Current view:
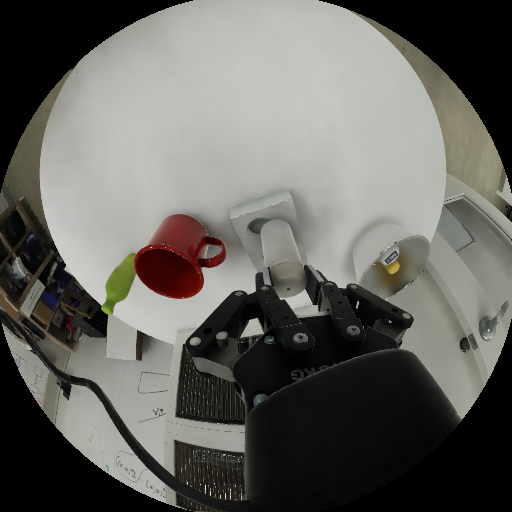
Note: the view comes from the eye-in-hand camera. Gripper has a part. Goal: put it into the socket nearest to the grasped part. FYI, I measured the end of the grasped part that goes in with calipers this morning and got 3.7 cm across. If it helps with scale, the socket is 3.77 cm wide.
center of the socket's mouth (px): (261, 230)
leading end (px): (275, 230)
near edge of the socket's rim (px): (258, 217)
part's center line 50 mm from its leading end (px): (282, 260)
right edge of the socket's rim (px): (276, 228)
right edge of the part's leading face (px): (289, 228)
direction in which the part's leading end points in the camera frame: [-0.06, -0.71, 0.70]
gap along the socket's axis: 2 mm
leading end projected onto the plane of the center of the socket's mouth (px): (275, 230)
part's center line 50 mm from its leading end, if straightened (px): (281, 257)
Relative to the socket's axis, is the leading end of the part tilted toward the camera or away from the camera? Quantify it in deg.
toward, 4 deg
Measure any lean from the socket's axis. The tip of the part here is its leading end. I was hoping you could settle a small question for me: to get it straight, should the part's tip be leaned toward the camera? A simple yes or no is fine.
No
